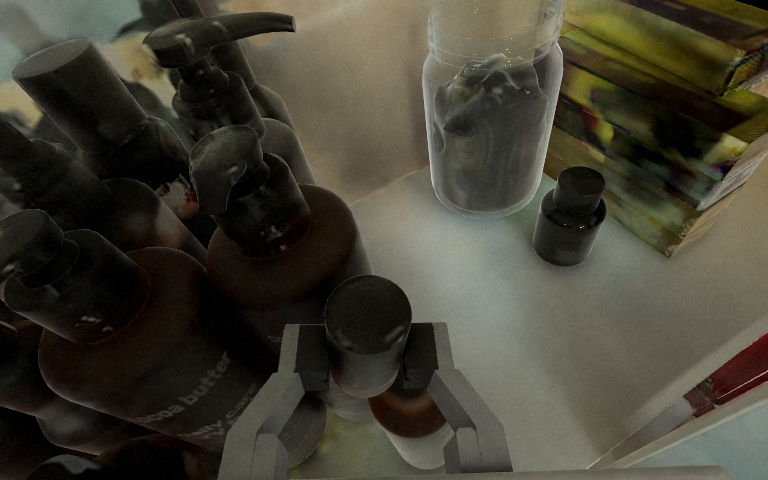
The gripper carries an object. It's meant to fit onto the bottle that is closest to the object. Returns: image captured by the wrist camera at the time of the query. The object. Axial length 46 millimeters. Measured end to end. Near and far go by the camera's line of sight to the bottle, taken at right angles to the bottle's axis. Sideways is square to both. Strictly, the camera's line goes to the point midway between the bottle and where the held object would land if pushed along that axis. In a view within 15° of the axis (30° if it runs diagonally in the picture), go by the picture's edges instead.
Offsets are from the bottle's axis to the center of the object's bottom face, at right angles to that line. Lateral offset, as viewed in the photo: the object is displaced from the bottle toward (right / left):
Left
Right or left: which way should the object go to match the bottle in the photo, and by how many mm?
Right, 13.8 mm
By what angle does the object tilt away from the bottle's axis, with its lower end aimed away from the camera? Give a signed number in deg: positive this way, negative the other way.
6
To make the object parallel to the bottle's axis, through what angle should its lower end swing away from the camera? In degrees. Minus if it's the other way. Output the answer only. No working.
-6
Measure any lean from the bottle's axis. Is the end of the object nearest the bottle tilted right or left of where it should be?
left
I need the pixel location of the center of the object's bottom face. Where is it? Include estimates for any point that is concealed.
(364, 363)
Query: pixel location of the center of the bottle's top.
(409, 382)
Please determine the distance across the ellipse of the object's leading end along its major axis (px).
69 px
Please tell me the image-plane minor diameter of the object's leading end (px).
67 px
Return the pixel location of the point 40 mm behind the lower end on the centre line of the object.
(367, 319)
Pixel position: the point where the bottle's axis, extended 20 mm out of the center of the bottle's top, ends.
(404, 367)
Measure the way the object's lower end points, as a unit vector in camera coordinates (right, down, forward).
[-0.07, 0.60, 0.79]
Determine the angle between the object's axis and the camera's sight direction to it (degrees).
19°
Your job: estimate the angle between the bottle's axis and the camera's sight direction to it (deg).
19°
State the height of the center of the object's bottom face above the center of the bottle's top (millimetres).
30.5 mm
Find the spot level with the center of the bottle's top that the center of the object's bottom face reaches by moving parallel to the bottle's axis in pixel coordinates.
(378, 387)
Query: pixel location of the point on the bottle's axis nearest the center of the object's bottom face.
(400, 358)
